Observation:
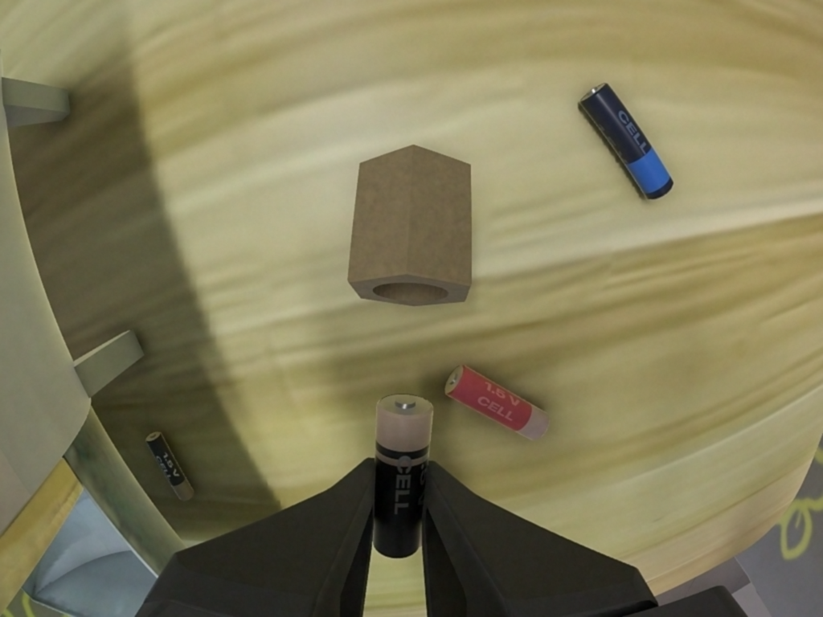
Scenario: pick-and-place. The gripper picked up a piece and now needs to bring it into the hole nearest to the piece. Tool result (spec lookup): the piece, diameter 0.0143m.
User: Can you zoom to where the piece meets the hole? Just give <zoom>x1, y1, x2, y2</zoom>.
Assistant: <zoom>160, 127, 650, 617</zoom>
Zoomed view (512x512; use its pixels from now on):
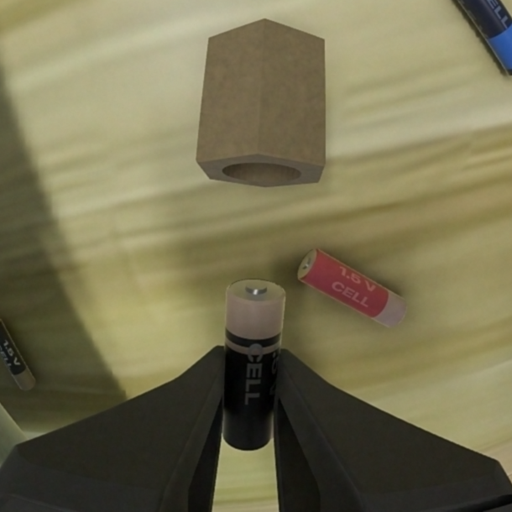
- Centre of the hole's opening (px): (261, 173)
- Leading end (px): (256, 285)
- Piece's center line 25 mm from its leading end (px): (250, 369)
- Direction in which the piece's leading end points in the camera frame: [0.06, -0.98, -0.19]
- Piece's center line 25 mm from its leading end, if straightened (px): (251, 385)
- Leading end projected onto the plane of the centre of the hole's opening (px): (261, 173)

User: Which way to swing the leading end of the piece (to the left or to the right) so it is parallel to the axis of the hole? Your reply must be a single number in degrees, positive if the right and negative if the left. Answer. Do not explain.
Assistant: -1.0

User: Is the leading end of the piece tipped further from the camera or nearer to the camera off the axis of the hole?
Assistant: Nearer

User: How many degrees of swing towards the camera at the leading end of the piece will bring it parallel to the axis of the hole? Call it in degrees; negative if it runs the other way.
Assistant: -22.3
